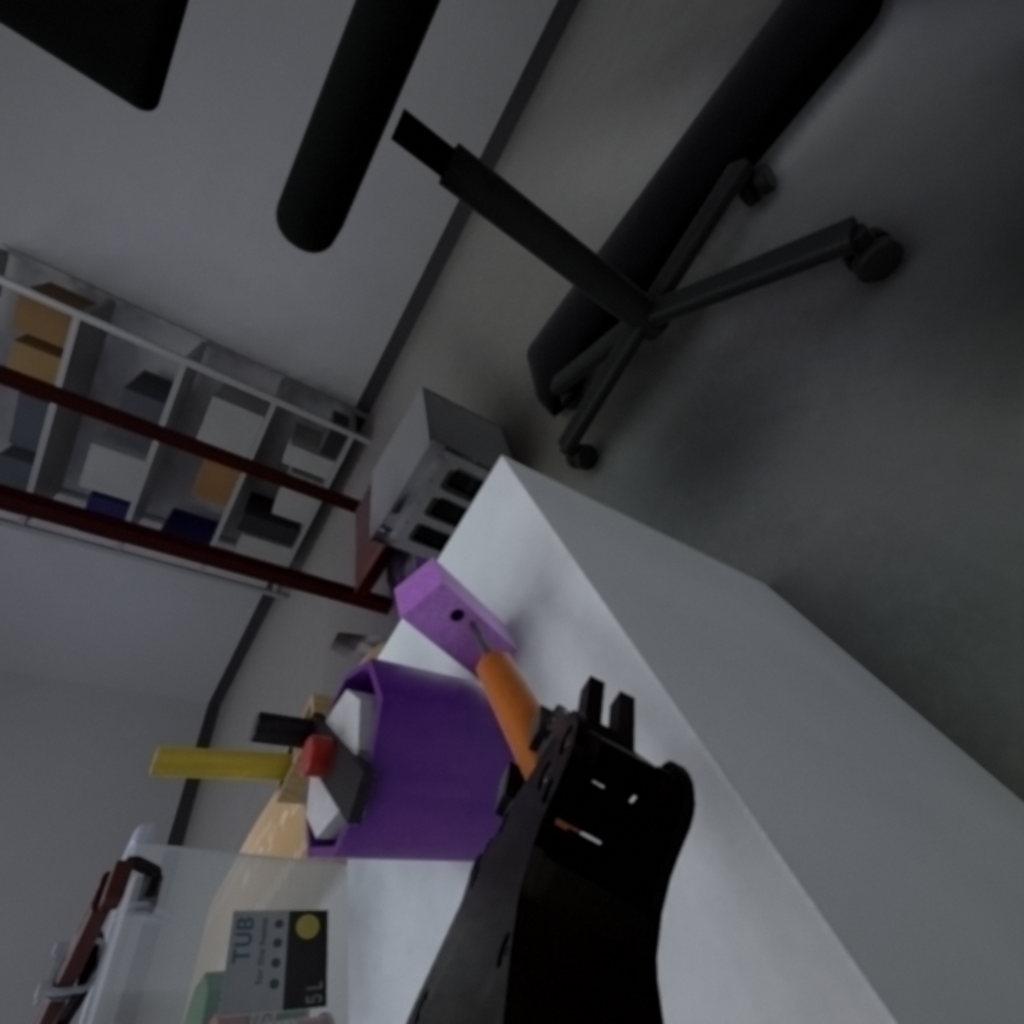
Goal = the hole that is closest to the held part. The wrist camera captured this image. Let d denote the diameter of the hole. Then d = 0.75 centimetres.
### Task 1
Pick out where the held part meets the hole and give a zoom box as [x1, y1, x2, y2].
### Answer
[420, 580, 520, 680]
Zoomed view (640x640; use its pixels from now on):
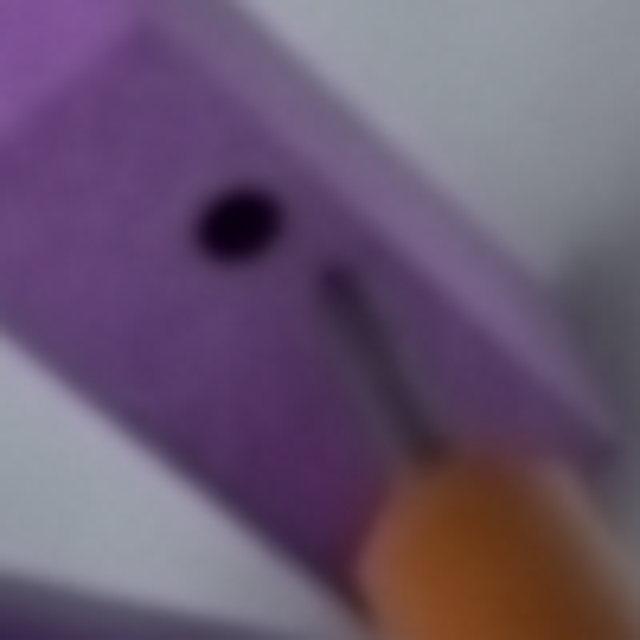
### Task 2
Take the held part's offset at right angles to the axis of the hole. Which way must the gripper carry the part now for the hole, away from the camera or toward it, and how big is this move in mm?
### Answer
Toward the camera, 6.5 mm.
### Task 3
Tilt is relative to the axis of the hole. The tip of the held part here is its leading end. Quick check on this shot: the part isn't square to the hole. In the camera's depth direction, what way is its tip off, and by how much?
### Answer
Away from the camera, 11.0°
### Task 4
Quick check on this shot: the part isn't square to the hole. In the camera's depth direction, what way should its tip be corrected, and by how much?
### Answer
Toward the camera, 11.0°
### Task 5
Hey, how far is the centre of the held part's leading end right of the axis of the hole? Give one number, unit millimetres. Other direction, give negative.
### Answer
5.3
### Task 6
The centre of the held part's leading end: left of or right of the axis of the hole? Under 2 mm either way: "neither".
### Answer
Right
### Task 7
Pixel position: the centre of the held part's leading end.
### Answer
(326, 269)
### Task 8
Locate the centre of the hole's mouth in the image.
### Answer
(239, 225)
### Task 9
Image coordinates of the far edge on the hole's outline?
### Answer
(252, 258)
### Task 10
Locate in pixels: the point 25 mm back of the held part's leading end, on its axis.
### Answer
(402, 413)
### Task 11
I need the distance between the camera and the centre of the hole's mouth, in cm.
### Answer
27.0 cm
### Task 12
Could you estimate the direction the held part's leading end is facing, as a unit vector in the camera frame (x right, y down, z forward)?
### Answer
[-0.31, -0.23, 0.92]
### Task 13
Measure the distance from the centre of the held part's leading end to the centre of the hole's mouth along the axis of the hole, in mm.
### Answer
1.6
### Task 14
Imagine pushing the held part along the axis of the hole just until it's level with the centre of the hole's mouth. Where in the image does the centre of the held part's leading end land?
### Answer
(321, 258)
